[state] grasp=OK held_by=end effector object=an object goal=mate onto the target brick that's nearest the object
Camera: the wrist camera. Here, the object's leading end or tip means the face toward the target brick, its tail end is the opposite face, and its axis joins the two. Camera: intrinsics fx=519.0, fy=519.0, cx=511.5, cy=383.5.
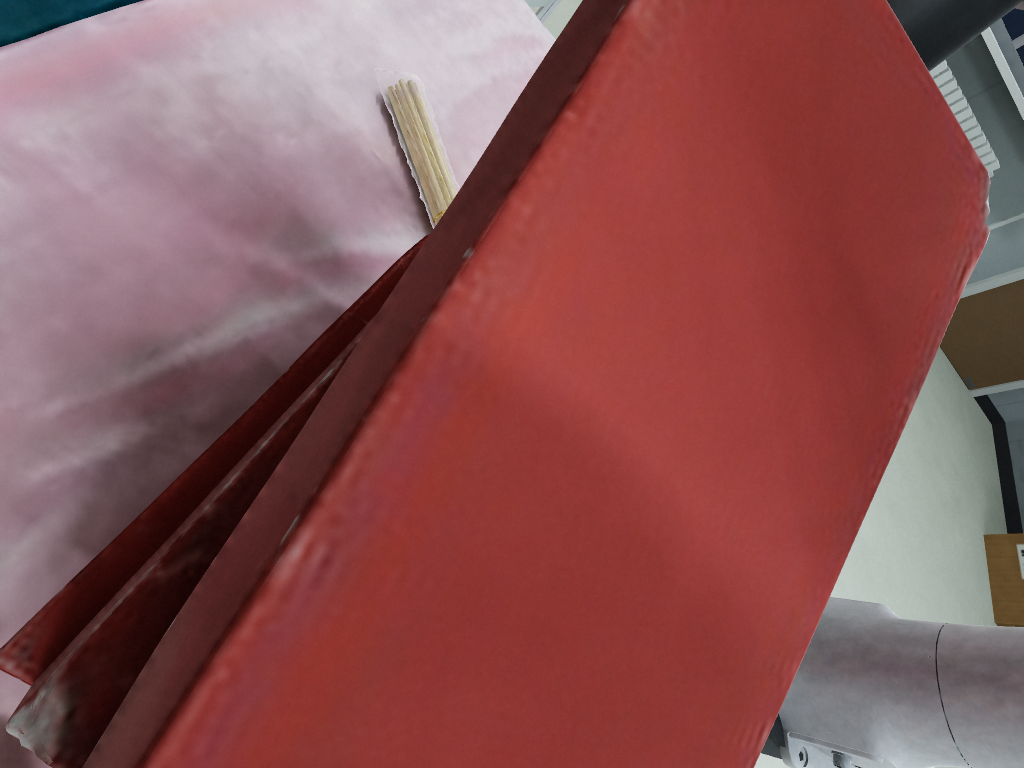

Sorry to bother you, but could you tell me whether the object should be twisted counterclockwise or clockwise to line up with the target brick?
Clockwise
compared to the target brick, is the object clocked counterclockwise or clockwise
counterclockwise
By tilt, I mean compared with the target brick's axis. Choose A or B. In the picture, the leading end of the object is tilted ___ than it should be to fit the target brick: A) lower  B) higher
B
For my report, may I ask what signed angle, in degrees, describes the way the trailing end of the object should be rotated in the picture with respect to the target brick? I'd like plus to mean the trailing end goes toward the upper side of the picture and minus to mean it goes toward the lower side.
+17°
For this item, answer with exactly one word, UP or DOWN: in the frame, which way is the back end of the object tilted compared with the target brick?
DOWN
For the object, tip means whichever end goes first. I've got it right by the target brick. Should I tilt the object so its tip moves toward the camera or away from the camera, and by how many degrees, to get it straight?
Tip toward the camera, 16°
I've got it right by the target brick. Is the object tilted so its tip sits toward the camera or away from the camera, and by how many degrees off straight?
Tip away from the camera, 16°
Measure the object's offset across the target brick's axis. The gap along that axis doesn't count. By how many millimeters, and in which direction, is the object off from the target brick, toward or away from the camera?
1.1 mm toward the camera
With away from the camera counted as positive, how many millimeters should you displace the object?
1.1 mm
